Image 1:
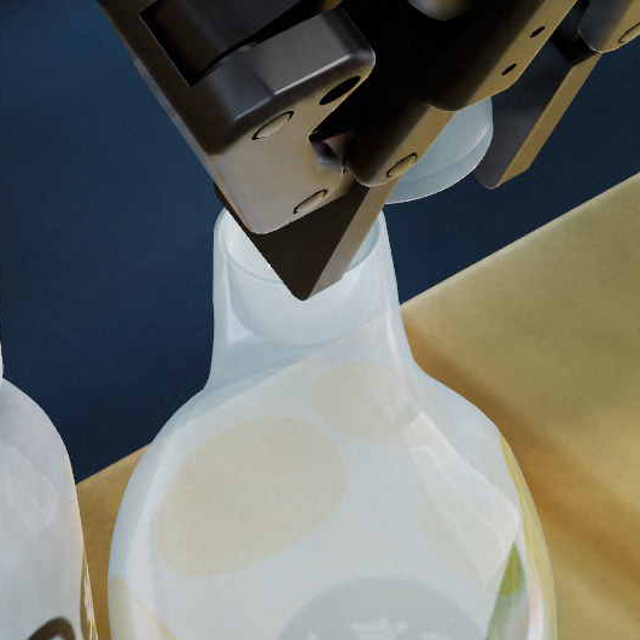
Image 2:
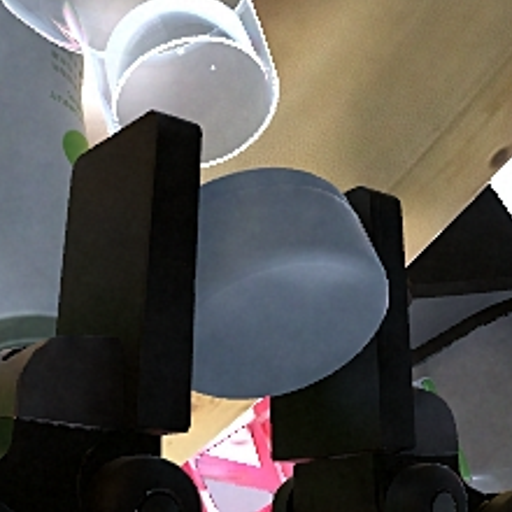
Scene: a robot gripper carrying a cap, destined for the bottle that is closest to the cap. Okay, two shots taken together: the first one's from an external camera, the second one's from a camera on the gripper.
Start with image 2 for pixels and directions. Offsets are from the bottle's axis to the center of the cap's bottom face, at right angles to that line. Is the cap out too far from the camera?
Yes
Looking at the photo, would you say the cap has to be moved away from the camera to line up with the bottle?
No
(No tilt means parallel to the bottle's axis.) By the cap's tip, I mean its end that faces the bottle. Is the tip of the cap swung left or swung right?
It's swung left.
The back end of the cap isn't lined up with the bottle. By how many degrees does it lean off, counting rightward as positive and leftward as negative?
+1.8°
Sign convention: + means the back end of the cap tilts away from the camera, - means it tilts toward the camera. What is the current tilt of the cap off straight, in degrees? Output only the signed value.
-1.7
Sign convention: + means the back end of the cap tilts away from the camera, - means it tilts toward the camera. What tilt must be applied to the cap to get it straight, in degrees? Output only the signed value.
+1.7
